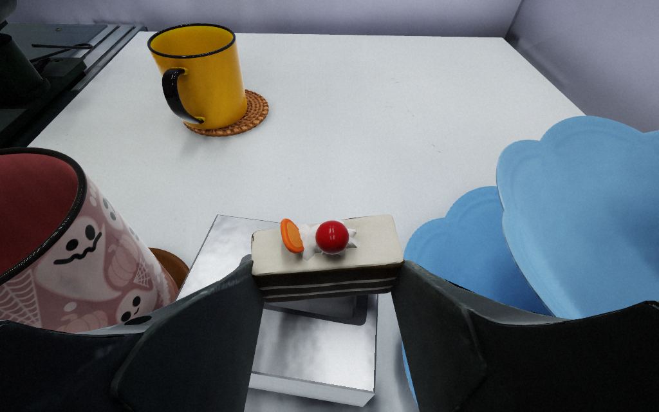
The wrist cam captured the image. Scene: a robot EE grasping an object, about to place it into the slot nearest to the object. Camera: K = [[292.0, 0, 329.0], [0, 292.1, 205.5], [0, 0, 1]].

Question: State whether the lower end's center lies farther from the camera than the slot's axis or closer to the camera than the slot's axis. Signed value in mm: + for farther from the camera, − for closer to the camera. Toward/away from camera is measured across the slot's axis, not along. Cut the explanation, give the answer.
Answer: -6

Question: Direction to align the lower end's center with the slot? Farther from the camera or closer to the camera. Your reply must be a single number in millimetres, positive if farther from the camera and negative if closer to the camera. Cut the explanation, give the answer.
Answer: 6

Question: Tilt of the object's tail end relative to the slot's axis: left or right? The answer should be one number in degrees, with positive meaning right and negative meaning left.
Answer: -1

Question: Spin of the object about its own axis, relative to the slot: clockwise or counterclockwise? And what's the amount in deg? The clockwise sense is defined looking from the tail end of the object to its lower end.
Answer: Counterclockwise, 14 degrees

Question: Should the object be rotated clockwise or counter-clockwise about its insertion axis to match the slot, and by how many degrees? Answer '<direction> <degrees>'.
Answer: clockwise 14

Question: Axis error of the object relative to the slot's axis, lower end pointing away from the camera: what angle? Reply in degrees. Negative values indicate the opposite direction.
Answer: 4
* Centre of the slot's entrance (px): (300,286)
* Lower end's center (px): (325,275)
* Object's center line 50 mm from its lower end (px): (326,225)
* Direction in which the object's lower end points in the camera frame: [-0.01, 0.59, 0.81]
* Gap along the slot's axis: 25 mm
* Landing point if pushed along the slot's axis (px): (325,294)
